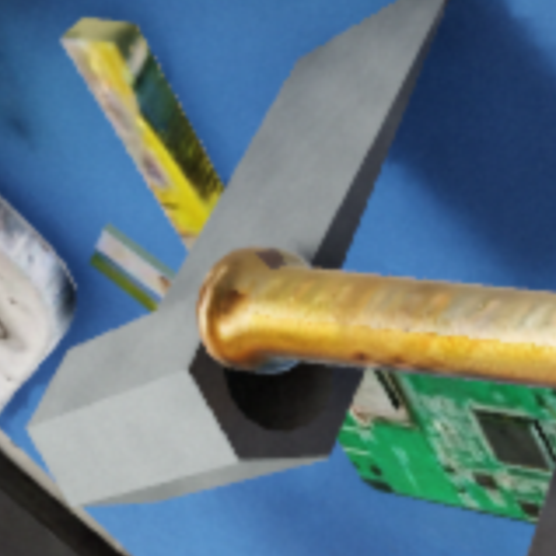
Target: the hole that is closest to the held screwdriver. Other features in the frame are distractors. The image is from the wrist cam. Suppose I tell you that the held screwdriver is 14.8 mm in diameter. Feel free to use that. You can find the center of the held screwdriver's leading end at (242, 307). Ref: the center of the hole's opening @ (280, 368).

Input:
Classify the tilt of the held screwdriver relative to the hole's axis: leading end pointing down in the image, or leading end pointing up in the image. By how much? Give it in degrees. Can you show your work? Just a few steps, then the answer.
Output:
Leading end at (242, 307)
50 mm back along its center line: (523, 338)
If it were straight, that would be at (479, 211)
The difference has a component of 134.7 px down in the image
At about 9.96 px/mm, that's 134.7 / 9.96 = 13.5 mm
Its back end leans asin(13.5 / 50) = 16° that way, so its leading end points up in the image
Final answer: Up, 16°
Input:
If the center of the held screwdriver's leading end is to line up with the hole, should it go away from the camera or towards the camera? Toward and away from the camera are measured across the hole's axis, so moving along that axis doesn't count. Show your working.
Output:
Leading end at (242, 307), hole at (280, 368)
Gap along the axis ≈ 3.9 mm
Pushed straight in, it lands at (227, 313)
Its miss has a component of 31.6 px towards the camera
Scale that way ≈ 7.14 px/mm
Offset = 31.6 / 7.14 = 4.4 mm
Final answer: Away
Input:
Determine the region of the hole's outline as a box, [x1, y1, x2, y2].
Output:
[223, 306, 334, 432]
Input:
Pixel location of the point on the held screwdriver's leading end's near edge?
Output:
(190, 326)
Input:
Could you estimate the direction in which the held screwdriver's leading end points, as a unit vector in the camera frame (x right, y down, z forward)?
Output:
[-0.71, 0.05, 0.71]
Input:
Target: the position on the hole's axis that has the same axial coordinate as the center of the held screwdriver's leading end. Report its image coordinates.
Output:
(295, 363)
